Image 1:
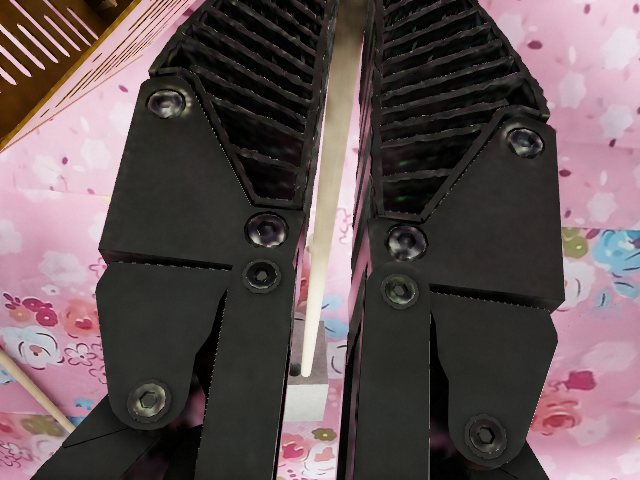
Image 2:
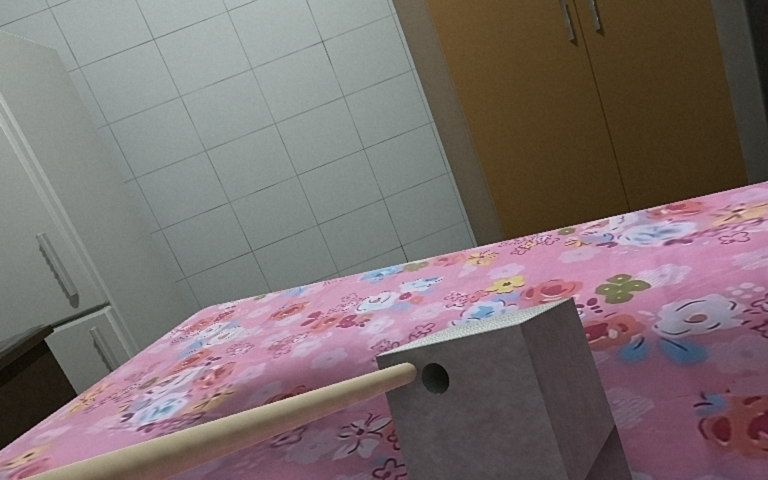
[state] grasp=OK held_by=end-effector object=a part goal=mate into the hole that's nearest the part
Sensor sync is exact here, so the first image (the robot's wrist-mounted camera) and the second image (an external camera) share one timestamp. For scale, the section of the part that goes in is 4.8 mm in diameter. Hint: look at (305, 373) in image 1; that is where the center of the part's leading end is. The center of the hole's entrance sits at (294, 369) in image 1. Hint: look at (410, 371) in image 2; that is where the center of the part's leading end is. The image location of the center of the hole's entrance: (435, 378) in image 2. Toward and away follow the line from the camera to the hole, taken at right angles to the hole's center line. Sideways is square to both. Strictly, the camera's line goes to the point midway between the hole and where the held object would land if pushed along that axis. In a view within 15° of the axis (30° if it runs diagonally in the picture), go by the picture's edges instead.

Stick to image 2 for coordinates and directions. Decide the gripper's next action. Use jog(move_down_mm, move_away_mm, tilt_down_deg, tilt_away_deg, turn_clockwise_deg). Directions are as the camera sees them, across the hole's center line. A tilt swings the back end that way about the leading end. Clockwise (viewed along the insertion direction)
jog(4.0, -4.3, 4, 1, 0)
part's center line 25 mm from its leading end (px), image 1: (308, 349)
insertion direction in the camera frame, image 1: [-0.07, 0.63, 0.77]
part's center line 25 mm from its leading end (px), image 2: (341, 395)
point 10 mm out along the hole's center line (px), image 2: (412, 390)
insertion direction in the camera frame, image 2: [0.57, -0.03, 0.82]
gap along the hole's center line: 1.6 mm
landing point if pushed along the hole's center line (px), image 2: (414, 369)
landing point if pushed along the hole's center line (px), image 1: (305, 374)
